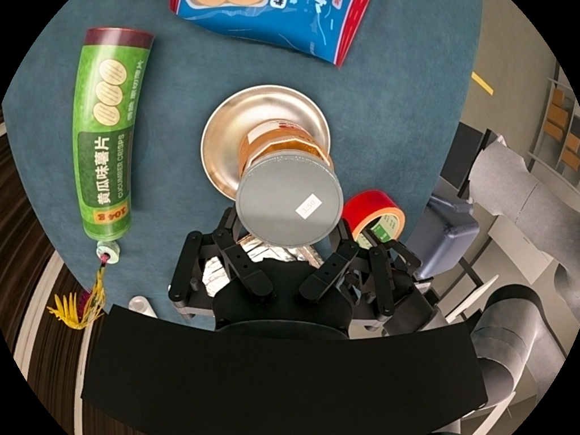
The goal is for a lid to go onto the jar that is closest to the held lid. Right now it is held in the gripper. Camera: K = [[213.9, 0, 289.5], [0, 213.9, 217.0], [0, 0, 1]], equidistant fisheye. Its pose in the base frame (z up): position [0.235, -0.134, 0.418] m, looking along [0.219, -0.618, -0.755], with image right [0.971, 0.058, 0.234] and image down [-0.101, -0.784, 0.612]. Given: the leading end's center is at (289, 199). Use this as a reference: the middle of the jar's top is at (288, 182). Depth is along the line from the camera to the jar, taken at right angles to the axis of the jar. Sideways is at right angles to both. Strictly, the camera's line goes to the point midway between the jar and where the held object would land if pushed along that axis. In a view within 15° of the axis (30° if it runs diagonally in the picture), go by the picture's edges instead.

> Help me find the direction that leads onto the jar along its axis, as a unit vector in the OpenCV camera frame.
[-0.23, -0.61, 0.76]

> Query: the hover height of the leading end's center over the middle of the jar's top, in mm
15

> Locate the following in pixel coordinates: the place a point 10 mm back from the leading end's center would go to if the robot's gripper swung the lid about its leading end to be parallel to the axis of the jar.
(292, 206)

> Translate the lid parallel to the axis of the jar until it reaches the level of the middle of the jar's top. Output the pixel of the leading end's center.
(285, 190)

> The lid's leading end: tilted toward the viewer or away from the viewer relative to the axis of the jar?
away

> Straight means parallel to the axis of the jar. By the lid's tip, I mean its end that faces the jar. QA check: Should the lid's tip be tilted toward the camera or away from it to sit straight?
The tip should be tilted 10° toward the camera.

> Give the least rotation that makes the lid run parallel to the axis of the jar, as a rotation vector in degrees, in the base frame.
[4, 15, 0]

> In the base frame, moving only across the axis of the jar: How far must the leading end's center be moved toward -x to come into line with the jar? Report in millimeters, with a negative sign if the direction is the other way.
-2

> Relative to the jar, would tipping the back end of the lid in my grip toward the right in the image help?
Yes

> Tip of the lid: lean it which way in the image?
Left

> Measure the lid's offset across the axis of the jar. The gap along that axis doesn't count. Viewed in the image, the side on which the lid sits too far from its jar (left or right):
Left

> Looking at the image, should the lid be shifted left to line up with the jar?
No

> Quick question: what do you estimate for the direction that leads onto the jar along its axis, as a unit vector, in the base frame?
[0.00, 0.00, -1.00]

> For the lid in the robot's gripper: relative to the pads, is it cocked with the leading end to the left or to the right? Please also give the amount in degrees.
0°

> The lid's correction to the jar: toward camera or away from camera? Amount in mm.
Toward camera, 6 mm.

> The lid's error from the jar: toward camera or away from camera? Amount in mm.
Away from camera, 6 mm.

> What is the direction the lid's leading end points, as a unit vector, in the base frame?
[0.25, -0.07, -0.96]
